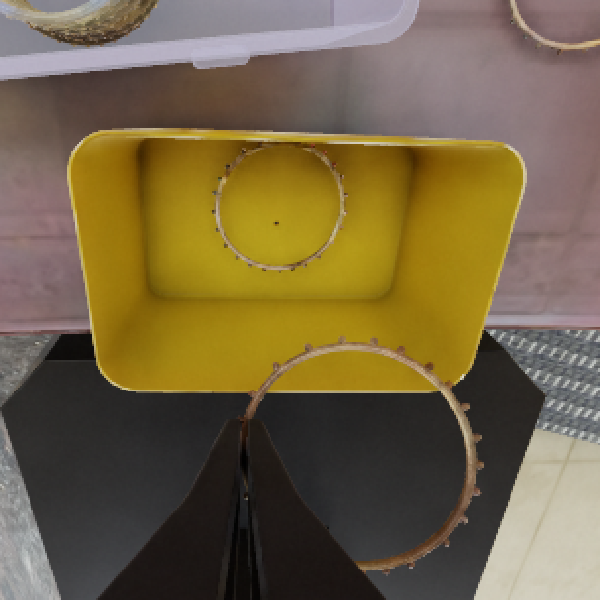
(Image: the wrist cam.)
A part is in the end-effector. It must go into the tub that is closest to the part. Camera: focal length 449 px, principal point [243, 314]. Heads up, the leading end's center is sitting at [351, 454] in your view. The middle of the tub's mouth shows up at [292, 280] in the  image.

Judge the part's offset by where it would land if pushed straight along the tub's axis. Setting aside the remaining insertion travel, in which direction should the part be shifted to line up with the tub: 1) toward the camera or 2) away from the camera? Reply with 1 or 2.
1
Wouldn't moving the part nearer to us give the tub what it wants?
Yes
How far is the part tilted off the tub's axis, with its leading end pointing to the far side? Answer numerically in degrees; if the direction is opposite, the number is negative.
27
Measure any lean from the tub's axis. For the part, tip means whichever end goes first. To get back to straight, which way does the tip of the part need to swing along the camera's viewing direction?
Toward the camera
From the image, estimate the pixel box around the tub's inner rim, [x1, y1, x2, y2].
[67, 134, 533, 389]
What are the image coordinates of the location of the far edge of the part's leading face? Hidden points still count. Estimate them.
[384, 570]
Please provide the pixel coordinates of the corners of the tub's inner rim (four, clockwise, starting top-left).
[67, 134], [533, 145], [460, 389], [103, 387]
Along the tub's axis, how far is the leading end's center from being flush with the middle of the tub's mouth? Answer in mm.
45 mm
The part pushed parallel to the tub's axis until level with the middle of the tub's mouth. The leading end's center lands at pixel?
[319, 355]
